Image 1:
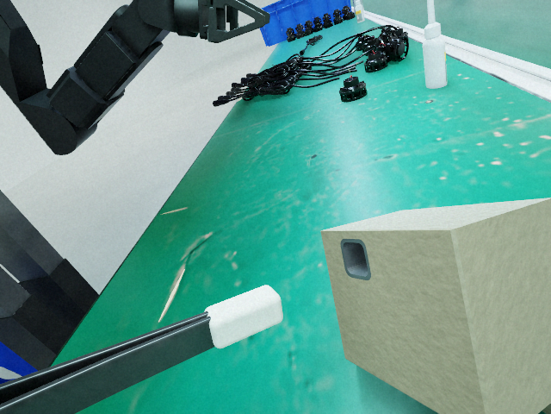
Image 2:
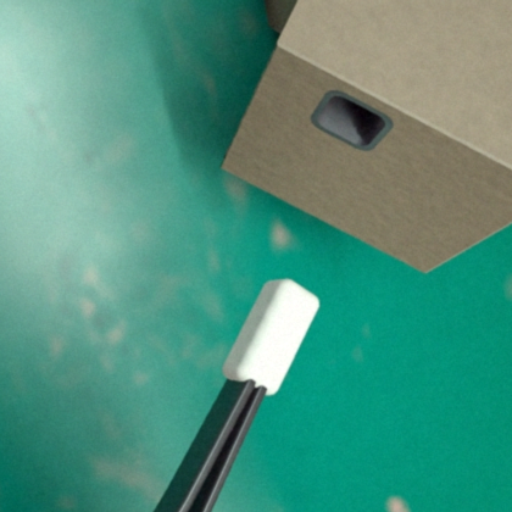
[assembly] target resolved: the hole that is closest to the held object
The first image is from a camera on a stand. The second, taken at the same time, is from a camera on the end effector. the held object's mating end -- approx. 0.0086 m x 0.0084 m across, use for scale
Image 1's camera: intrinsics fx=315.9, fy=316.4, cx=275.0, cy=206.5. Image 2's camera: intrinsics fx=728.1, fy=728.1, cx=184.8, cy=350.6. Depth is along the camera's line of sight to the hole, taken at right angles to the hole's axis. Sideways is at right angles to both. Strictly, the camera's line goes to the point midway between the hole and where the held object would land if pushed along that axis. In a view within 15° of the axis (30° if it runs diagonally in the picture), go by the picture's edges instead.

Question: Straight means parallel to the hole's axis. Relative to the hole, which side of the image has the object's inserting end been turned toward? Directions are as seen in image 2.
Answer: Right

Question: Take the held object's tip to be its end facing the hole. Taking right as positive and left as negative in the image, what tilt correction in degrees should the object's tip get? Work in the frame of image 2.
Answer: -2°

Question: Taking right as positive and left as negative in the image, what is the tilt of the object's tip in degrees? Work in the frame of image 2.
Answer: 2°

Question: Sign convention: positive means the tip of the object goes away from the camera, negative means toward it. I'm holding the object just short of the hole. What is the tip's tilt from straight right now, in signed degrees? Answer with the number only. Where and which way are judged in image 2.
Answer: -4

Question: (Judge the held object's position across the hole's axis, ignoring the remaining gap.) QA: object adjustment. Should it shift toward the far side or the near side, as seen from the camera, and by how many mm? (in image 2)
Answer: Near side, 4 mm

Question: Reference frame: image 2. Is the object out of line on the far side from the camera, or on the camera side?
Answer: On the far side from the camera, 4 mm.

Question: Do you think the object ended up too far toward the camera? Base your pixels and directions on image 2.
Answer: No

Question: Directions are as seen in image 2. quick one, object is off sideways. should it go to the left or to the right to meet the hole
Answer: to the left

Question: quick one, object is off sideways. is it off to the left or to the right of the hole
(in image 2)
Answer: to the right

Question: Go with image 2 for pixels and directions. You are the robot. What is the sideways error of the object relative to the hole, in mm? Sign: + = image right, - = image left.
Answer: +3 mm
